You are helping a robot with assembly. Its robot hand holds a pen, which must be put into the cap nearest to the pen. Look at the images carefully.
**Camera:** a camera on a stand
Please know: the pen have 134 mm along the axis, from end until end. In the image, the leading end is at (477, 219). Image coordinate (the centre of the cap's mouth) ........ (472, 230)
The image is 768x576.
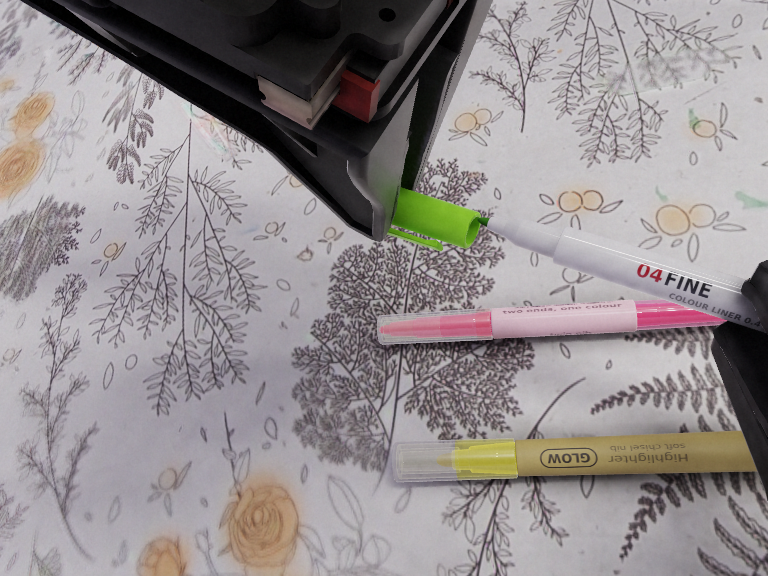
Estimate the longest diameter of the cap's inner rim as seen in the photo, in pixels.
29 px
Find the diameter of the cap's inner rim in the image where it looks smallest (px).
9 px
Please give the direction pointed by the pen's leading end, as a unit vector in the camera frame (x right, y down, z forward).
[-0.85, -0.33, 0.40]
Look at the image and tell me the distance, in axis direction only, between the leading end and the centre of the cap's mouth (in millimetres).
2.0 mm
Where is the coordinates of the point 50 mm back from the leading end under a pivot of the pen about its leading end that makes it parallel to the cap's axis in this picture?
(665, 279)
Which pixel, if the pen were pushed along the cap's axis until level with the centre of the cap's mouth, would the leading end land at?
(471, 217)
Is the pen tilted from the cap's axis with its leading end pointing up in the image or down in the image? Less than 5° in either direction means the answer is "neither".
neither
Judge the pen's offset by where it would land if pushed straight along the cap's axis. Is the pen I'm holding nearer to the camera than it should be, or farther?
It's nearer than it should be.
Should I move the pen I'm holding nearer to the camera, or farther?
I should move it farther.
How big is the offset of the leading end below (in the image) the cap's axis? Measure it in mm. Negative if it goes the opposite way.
-3.5
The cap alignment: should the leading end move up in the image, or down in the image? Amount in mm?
down, 3.5 mm
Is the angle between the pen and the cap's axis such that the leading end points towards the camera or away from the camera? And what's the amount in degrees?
0°
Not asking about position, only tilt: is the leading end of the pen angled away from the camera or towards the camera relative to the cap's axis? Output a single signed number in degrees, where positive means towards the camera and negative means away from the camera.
0
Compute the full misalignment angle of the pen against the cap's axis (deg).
0°
